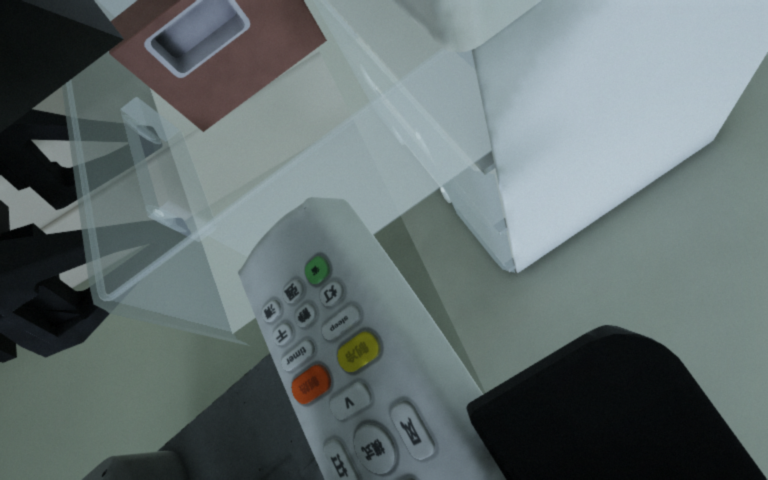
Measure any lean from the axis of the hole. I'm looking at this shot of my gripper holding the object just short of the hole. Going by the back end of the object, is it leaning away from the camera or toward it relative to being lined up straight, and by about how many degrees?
Away from the camera, 14°

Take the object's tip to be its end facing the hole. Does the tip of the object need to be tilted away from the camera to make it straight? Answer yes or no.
yes

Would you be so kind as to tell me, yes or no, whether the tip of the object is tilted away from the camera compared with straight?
No

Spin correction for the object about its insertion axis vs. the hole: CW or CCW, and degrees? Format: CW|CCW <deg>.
CW 24

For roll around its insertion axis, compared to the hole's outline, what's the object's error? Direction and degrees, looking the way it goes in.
Counterclockwise 24°

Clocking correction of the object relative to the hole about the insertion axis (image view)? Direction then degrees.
CW 24 deg

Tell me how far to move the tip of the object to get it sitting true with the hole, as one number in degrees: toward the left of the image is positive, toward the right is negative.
-3°

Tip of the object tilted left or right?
Left

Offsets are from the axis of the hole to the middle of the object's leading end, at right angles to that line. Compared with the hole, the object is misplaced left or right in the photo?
Left

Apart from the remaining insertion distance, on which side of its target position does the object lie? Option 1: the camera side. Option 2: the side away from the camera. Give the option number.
1

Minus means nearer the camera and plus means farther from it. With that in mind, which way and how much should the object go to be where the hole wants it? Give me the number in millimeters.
+5.1 mm
